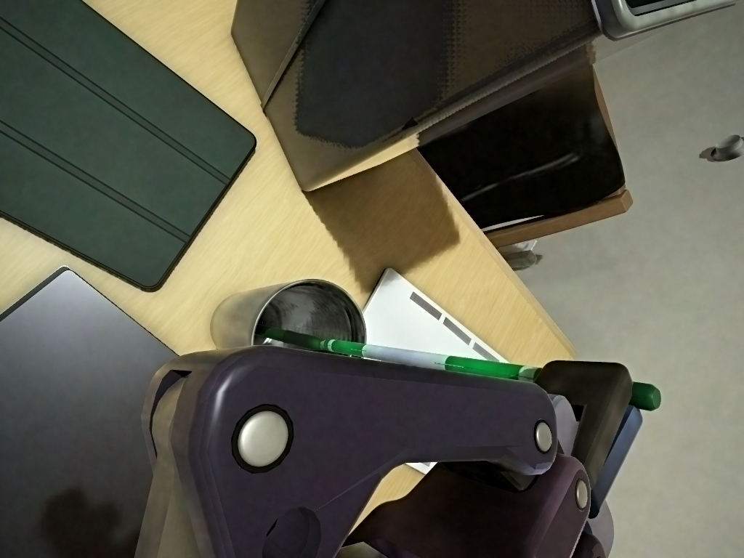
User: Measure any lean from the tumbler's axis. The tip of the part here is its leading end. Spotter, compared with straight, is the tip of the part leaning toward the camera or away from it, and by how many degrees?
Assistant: Toward the camera, 2°
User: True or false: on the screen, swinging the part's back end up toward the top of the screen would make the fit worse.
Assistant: True
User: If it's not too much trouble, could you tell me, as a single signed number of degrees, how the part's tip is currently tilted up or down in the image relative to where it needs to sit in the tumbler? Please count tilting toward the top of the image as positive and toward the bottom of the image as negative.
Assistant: -2°
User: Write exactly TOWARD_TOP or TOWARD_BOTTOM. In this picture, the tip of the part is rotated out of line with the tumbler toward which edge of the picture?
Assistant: TOWARD_BOTTOM
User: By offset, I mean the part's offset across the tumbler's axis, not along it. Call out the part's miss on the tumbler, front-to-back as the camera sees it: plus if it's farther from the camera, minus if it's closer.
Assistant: +4 mm
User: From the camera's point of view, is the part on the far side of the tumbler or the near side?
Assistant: The far side
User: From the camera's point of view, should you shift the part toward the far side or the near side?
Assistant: The near side
